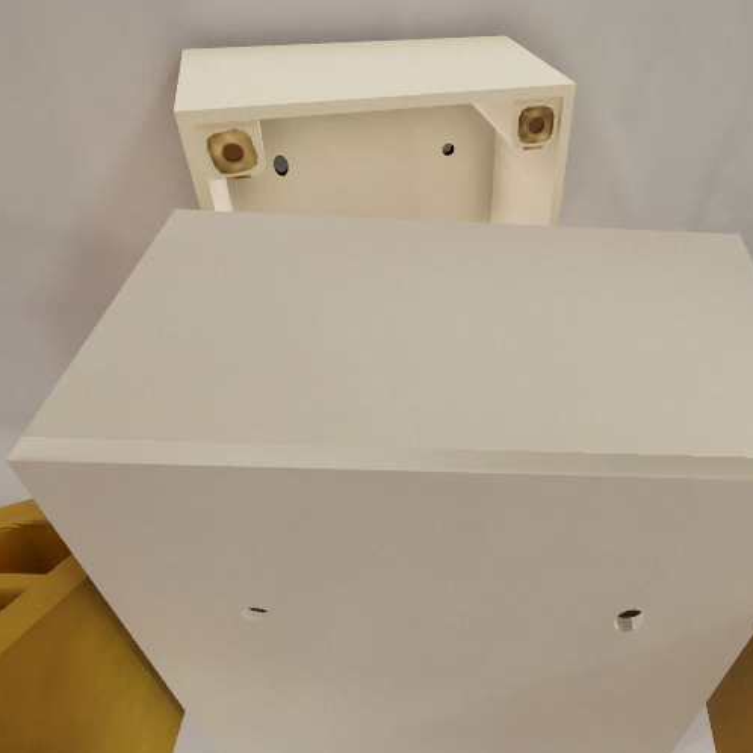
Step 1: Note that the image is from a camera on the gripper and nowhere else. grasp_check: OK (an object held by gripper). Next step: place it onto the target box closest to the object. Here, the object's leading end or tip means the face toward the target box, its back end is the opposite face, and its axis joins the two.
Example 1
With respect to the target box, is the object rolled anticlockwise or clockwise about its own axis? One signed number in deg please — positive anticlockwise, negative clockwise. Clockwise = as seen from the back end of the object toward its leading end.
0
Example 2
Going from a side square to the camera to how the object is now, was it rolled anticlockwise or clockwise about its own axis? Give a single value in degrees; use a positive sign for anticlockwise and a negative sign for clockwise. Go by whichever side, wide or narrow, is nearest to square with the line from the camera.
1
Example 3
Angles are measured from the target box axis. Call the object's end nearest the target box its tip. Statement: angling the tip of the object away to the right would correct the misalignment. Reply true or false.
false
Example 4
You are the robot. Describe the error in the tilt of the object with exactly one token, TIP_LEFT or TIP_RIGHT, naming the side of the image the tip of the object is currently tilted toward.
TIP_RIGHT
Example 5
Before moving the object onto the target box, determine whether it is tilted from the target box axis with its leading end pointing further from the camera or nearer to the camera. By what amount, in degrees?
Further, 4°
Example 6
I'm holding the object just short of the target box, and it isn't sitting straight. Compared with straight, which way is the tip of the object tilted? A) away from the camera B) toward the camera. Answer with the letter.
A
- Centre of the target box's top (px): (407, 344)
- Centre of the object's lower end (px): (458, 493)
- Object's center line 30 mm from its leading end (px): (448, 675)
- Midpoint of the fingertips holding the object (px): (456, 488)
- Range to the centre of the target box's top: 14.3 cm
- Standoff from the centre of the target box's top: 41.4 mm
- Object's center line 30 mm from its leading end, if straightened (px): (520, 662)
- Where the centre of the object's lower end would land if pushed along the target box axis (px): (403, 345)
